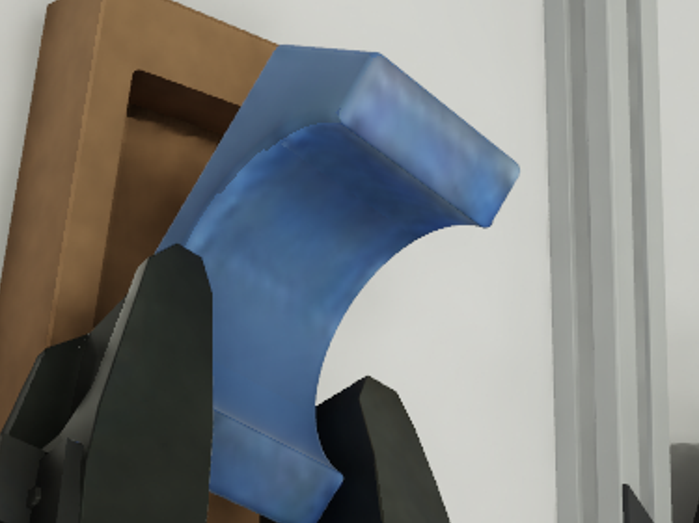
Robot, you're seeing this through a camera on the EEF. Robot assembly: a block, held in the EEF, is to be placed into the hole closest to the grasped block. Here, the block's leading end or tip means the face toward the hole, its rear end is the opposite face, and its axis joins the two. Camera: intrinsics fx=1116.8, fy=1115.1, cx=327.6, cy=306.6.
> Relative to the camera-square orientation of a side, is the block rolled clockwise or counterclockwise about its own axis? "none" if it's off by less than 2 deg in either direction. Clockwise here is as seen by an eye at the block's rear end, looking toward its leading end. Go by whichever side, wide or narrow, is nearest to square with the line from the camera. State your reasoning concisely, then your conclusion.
Across its leading end, its midline runs from (151, 430) to (348, 94)
Square to the camera, that would run from (162, 435) to (338, 87)
So it's rolled about 4° clockwise
Answer: clockwise
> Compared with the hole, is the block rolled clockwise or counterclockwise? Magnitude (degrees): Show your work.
Across its leading end, its midline runs from (151, 430) to (348, 94)
Matched to the hole, that would run from (195, 444) to (307, 71)
So it's rolled about 15° clockwise
Answer: clockwise, 15 deg
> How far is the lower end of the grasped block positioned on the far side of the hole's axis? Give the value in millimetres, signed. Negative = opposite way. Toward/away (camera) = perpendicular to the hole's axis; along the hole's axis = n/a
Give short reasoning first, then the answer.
Leading end at (250, 261), hole at (187, 272)
Gap along the axis ≈ 17.8 mm
Pushed straight in, it lands at (188, 268)
Its miss has a component of 1.7 px farther from the camera
Scale that way ≈ 5.13 px/mm
Offset = 1.7 / 5.13 = 0.3 mm
Answer: +0.3
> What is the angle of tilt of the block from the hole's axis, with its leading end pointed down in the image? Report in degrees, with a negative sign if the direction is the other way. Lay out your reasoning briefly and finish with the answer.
Leading end at (250, 261)
20 mm back along its center line: (309, 291)
If it were straight, that would be at (332, 252)
The difference has a component of 36.0 px down in the image
At about 7.17 px/mm, that's 36.0 / 7.17 = 5.0 mm
Its rear end leans asin(5.0 / 20) = 14° that way, so its leading end points up in the image
Answer: -14
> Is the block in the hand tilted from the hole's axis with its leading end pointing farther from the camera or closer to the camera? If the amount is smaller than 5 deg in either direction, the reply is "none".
farther
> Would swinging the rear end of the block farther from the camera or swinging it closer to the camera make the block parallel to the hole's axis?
farther
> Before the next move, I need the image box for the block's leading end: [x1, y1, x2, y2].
[68, 39, 414, 466]
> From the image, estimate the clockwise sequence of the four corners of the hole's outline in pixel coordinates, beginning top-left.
(133, 67), (284, 121), (237, 467), (73, 448)
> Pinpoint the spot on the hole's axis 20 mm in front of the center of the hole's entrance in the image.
(257, 265)
